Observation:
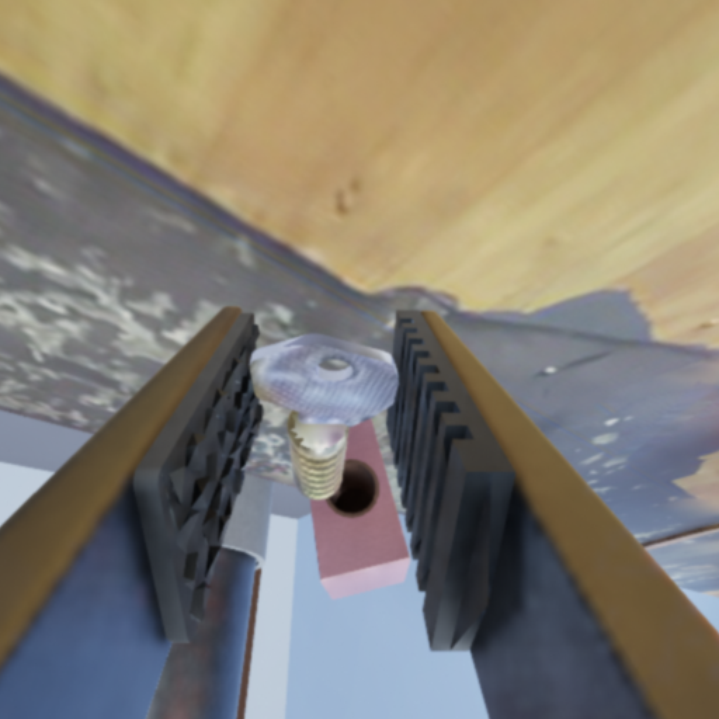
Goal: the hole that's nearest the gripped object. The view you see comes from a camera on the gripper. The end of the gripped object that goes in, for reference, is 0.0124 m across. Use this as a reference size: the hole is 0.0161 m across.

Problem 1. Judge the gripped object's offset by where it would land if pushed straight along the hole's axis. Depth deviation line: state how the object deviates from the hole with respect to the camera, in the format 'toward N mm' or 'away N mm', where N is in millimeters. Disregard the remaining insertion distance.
toward 7.0 mm

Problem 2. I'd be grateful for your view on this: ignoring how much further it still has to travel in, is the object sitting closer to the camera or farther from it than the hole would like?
closer

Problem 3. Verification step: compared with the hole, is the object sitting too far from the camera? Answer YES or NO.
NO

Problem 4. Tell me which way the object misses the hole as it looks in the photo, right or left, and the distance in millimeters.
Left, 8.6 millimeters

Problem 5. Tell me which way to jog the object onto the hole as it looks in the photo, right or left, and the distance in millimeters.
Right, 8.6 millimeters

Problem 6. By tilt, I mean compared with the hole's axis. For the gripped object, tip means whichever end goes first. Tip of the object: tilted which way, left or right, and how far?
7° to the left

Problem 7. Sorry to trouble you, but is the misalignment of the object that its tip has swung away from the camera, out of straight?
Yes
